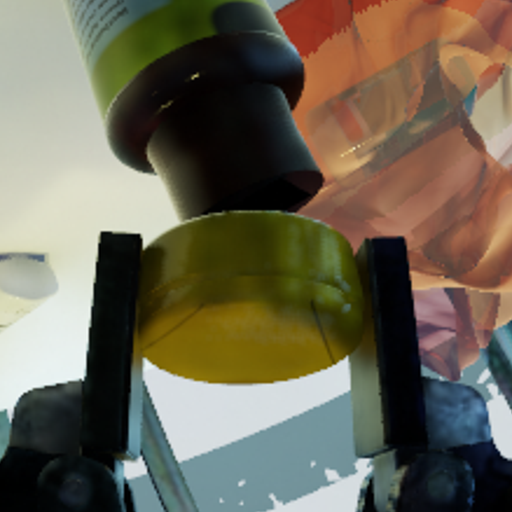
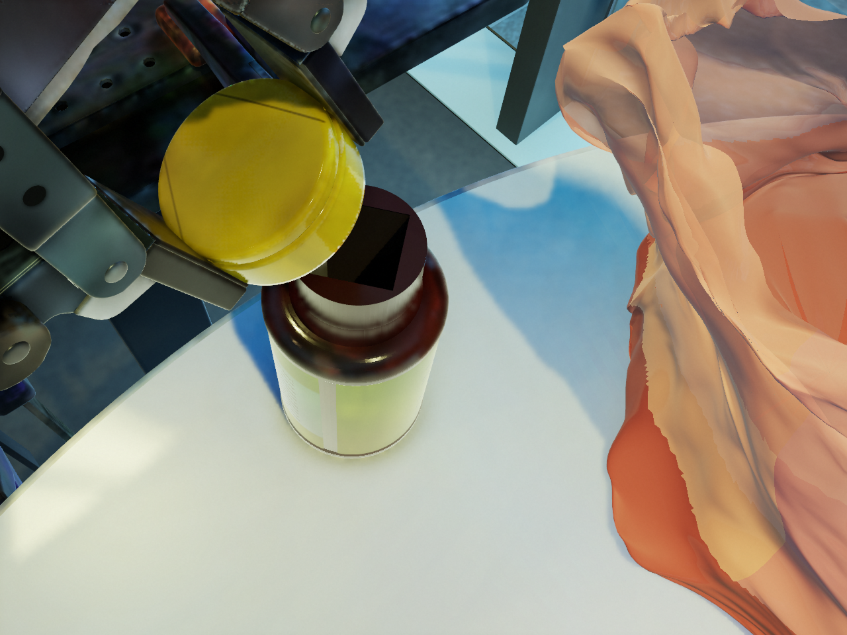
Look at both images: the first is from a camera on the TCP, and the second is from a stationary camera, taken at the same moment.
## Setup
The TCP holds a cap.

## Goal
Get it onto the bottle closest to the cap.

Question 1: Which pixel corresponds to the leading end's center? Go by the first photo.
[246, 271]
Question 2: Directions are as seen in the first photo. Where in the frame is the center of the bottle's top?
[256, 211]
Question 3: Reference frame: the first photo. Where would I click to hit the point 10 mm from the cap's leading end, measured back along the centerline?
[248, 318]
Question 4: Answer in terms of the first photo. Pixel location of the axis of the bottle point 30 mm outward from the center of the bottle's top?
[316, 334]
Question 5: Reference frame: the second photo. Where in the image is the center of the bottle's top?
[358, 243]
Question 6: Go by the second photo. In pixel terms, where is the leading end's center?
[279, 197]
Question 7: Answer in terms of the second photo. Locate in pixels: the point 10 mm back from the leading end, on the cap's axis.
[255, 177]
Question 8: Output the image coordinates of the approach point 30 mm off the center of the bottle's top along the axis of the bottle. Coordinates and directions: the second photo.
[360, 166]
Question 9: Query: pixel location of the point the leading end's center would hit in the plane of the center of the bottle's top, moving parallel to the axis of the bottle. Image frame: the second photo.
[284, 234]
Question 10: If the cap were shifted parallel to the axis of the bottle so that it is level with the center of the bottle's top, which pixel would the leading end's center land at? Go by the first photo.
[215, 201]
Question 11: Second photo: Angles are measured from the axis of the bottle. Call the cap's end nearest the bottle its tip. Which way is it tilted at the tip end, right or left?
right
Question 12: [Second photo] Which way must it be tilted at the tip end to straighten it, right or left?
left
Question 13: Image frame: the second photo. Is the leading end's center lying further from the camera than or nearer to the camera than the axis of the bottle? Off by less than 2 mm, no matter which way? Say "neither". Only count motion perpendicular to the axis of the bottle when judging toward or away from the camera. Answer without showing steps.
Further
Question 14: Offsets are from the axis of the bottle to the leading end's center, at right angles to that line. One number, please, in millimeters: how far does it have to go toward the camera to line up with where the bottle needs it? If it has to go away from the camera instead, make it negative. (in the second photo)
+3.1 mm
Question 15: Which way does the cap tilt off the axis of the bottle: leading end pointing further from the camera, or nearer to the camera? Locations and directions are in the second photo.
Further
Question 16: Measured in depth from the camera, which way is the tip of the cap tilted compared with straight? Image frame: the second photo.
Away from the camera
